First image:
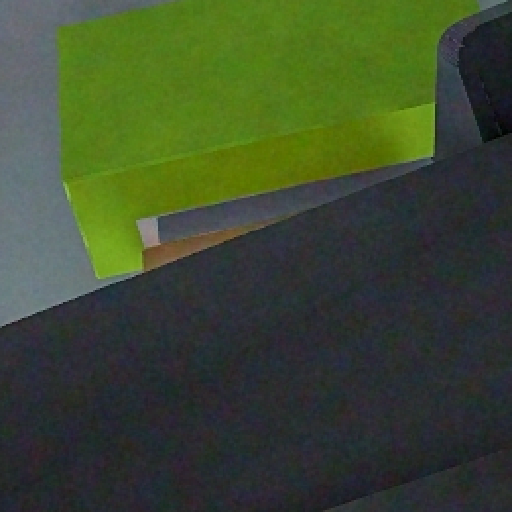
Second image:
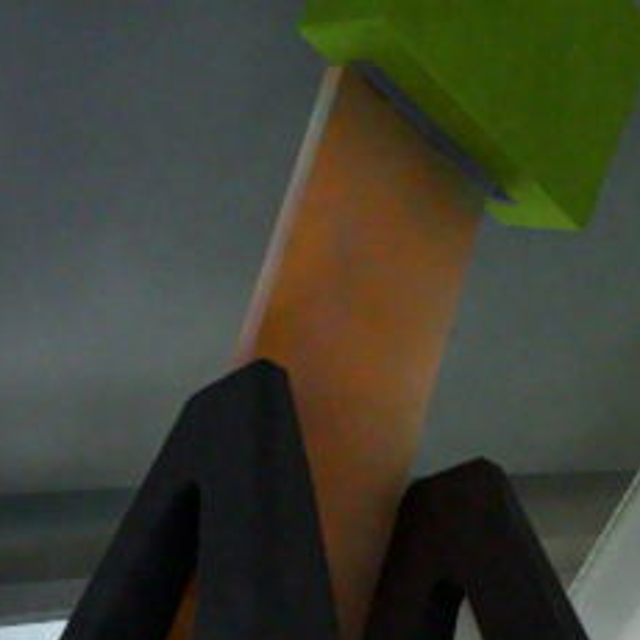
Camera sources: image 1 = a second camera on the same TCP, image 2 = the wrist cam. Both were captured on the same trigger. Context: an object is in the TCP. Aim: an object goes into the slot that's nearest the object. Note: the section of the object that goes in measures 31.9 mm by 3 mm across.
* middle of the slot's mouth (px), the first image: (296, 200)
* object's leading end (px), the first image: (280, 226)
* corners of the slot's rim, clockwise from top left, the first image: (151, 218), (437, 155), (440, 182), (159, 243)
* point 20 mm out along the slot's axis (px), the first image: (322, 318)
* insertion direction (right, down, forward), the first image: [-0.12, -0.70, 0.70]
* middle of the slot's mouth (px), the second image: (439, 138)
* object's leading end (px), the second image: (413, 134)
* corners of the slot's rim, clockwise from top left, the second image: (356, 68), (378, 67), (512, 199), (491, 198)
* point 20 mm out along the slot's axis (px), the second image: (384, 273)
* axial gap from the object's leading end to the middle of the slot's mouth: 1 mm
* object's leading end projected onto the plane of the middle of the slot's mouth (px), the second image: (415, 129)
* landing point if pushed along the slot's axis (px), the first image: (279, 221)
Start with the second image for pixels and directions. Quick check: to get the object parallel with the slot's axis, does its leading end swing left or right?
right
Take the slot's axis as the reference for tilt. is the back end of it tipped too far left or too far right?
right
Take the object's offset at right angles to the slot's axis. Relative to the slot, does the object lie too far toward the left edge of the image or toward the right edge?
It lies too far toward the left edge.
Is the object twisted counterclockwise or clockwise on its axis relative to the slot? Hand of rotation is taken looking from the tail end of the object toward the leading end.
counterclockwise
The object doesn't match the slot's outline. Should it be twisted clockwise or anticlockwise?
clockwise
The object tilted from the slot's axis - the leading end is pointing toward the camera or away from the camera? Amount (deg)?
5.6° away
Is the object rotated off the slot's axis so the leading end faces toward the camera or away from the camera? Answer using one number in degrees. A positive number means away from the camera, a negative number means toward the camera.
5.6
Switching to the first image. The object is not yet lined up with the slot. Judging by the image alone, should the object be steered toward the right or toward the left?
Toward the right
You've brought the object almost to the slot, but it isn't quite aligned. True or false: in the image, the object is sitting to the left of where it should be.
True
